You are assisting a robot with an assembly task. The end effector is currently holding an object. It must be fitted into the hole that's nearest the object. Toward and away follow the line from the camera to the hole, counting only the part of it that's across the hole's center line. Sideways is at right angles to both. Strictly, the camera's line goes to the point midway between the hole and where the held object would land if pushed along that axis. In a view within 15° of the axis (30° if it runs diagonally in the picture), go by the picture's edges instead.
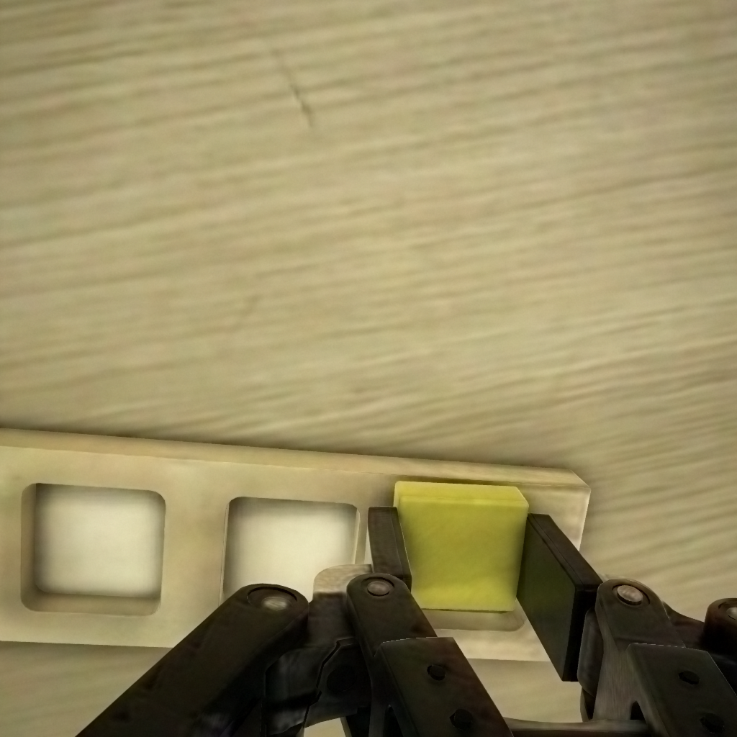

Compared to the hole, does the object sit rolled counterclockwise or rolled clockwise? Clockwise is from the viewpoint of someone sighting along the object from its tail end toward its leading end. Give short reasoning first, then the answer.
Across its leading end, its midline runs from [390, 533] to [510, 538]
Matched to the hole, that would run from [390, 531] to [510, 540]
So it's rolled about 2° counterclockwise
=> Counterclockwise
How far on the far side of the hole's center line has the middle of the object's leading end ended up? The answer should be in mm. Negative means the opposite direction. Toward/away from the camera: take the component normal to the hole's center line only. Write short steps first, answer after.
Leading end at [450, 535], hole at [472, 572]
Gap along the axis ≈ 7.8 mm
Pushed straight in, it lands at [444, 522]
Its miss has a component of 56.9 px toward the camera
Scale that way ≈ 3.29 px/mm
Offset = 56.9 / 3.29 = 17.3 mm
=> -17.3
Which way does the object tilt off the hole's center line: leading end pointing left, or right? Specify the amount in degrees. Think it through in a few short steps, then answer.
Leading end at [450, 535]
10 mm back along its center line: [458, 554]
If it were straight, that would be at [459, 554]
The difference has a component of 1.3 px left
At about 4.09 px/mm, that's 1.3 / 4.09 = 0.3 mm
Its tail end leans asin(0.3 / 10) = 2° that way, so its leading end points right
=> Right, 2 degrees
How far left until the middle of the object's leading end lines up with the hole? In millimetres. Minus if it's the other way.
-1.0
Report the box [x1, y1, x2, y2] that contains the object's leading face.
[385, 479, 517, 589]
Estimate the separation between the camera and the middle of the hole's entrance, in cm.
19.2 cm
